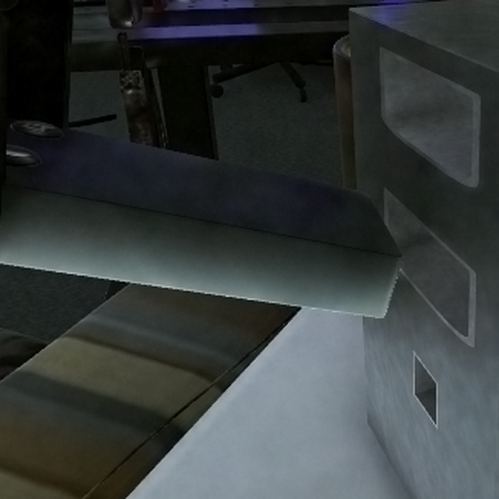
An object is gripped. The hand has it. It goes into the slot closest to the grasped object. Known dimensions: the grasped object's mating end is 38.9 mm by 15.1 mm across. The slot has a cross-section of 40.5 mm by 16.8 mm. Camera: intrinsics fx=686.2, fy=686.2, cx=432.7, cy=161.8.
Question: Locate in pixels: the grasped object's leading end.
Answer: [375, 252]

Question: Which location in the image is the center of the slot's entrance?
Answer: [424, 262]

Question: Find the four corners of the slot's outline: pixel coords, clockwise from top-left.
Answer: [387, 193], [469, 271], [468, 345], [389, 255]

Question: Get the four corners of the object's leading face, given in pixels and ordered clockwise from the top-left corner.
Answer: [368, 192], [406, 257], [384, 327], [352, 248]

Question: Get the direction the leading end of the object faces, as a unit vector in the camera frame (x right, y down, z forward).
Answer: [0.92, 0.21, 0.34]

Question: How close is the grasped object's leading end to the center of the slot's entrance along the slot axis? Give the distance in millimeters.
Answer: 9.2 mm

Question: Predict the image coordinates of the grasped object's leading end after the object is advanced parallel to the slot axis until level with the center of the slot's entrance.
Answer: [414, 243]

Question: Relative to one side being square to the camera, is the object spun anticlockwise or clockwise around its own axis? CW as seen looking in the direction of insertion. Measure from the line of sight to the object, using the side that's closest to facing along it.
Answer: Clockwise

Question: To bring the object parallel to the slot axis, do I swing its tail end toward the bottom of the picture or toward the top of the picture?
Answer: Down

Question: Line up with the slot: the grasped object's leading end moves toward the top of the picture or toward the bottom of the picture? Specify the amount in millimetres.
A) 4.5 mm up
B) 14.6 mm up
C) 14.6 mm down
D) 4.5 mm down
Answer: D

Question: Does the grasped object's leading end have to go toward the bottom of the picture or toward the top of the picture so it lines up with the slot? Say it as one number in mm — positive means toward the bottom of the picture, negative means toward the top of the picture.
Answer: 4.5

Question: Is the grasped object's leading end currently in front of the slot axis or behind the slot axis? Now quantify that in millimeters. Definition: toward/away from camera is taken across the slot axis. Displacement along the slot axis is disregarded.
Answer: Behind, 3.2 mm

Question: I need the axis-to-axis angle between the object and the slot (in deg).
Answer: 22°
